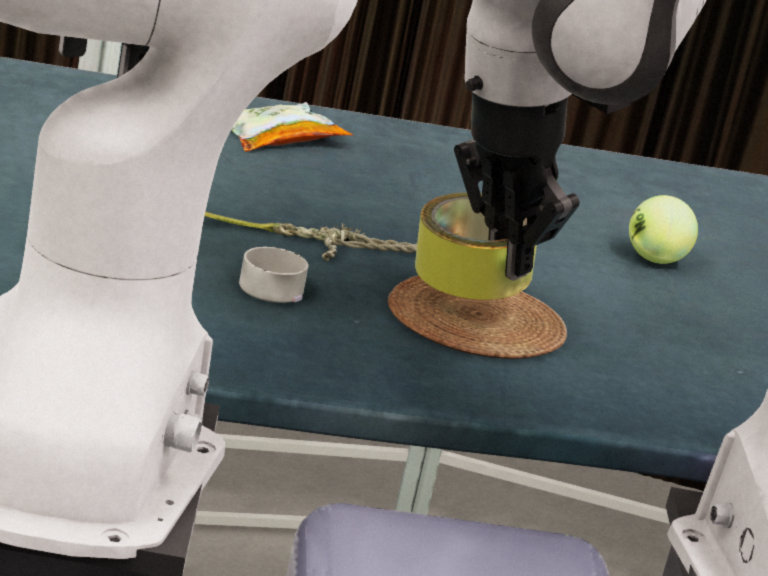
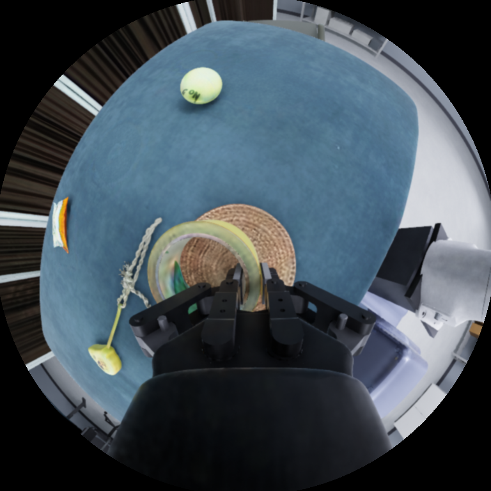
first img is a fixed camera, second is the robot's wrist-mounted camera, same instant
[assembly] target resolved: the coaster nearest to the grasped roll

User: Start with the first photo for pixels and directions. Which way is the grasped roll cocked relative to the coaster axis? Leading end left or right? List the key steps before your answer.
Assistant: Leading end at [473, 270]
50 mm back along its center line: [480, 218]
If it were straight, that would be at [485, 217]
The difference has a component of 5.2 px left
At about 1.19 px/mm, that's 5.2 / 1.19 = 4.4 mm
Its rear end leans asin(4.4 / 50) = 5° that way, so its leading end points right
Final answer: right

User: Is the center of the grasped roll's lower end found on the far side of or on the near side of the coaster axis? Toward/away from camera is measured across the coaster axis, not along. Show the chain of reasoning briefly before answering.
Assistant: Leading end at [473, 270], coaster at [477, 312]
Gap along the axis ≈ 29.6 mm
Pushed straight on, it lands at [466, 301]
Its miss has a component of 7.6 px to the far side
Scale that way ≈ 0.46 px/mm
Offset = 7.6 / 0.46 = 16.5 mm
Final answer: far side

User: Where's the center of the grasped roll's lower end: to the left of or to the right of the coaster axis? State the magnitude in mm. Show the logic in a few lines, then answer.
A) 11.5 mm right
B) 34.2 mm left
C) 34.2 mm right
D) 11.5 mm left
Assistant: Leading end at [473, 270], coaster at [477, 312]
Gap along the axis ≈ 29.6 mm
Pushed straight on, it lands at [466, 301]
Its miss has a component of 13.4 px left
Scale that way ≈ 1.17 px/mm
Offset = 13.4 / 1.17 = 11.5 mm
Final answer: D

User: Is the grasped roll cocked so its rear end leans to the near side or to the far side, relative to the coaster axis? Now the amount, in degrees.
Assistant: 7° to the near side
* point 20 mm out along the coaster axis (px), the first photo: [482, 291]
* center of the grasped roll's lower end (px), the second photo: [212, 266]
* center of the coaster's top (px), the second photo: [233, 266]
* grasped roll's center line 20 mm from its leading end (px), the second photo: [207, 272]
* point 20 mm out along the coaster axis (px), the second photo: [231, 269]
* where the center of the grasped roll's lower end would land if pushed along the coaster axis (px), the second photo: [218, 263]
